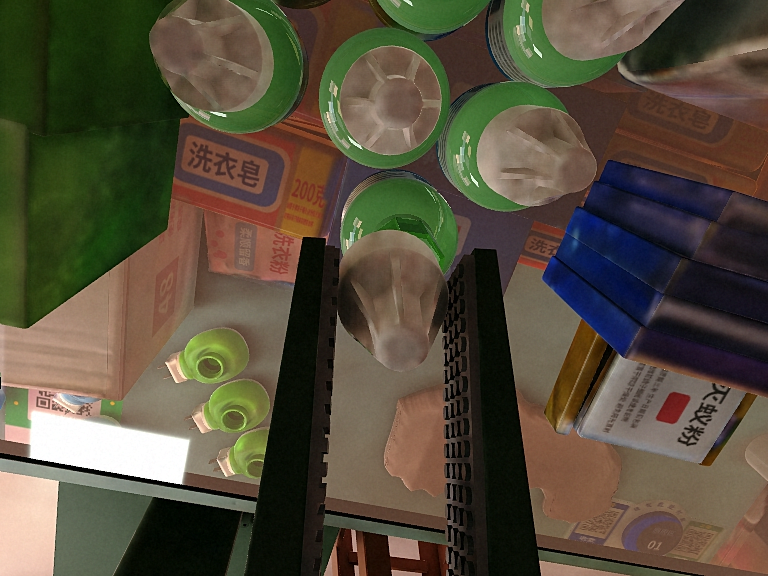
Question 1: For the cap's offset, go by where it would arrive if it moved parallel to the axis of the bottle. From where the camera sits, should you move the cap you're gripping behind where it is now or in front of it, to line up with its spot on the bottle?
Behind

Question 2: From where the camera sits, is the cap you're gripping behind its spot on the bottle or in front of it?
In front

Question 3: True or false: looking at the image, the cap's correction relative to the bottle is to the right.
True

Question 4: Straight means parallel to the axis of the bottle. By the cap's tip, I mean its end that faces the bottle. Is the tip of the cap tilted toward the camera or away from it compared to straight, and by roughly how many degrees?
Away from the camera, 2°
